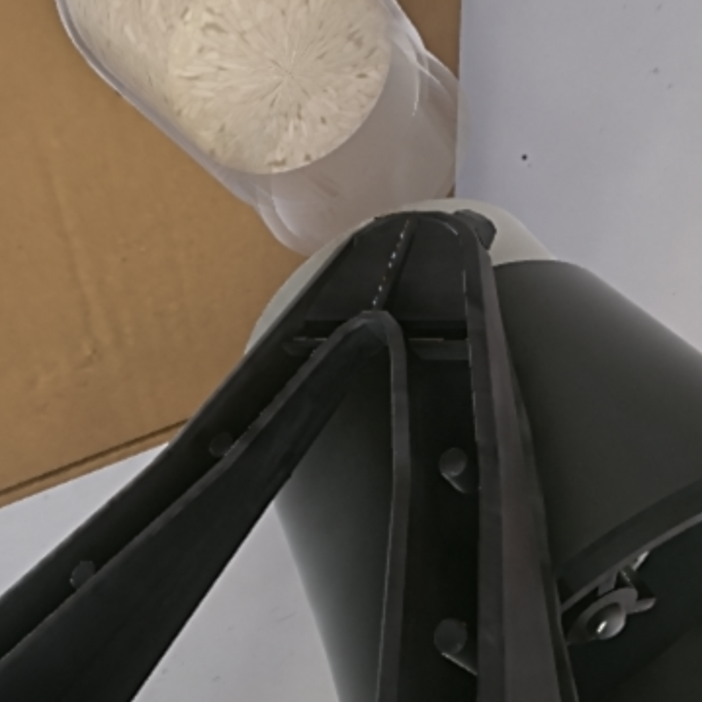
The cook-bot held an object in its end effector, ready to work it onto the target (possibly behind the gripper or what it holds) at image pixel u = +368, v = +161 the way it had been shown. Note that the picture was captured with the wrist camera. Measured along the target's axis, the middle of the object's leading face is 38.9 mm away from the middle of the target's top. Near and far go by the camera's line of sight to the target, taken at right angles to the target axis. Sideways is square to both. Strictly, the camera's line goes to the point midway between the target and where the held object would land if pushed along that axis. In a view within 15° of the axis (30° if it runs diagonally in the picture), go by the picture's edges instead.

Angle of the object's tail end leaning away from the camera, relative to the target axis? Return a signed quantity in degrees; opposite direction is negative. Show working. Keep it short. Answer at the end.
Leading end at [397, 339]
50 mm back along its center line: [615, 633]
If it were straight, that would be at [618, 628]
The difference has a component of 1.9 px away from the camera
At about 3.41 px/mm, that's 1.9 / 3.41 = 0.6 mm
Its tail end leans asin(0.6 / 50) = 1° that way, so its leading end points toward the camera
Answer: 1
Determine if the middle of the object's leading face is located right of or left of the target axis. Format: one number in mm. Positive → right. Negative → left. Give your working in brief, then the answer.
Leading end at [397, 339], target at [368, 161]
Gap along the axis ≈ 38.9 mm
Pushed straight on, it lands at [284, 192]
Its miss has a component of 84.5 px left
Scale that way ≈ 6.07 px/mm
Offset = 84.5 / 6.07 = 13.9 mm
Answer: -13.9
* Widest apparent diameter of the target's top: 240 px
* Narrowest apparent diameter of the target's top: 179 px
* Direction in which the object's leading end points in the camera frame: [-0.48, -0.61, 0.64]
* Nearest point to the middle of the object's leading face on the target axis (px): [491, 298]
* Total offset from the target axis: 15.4 mm
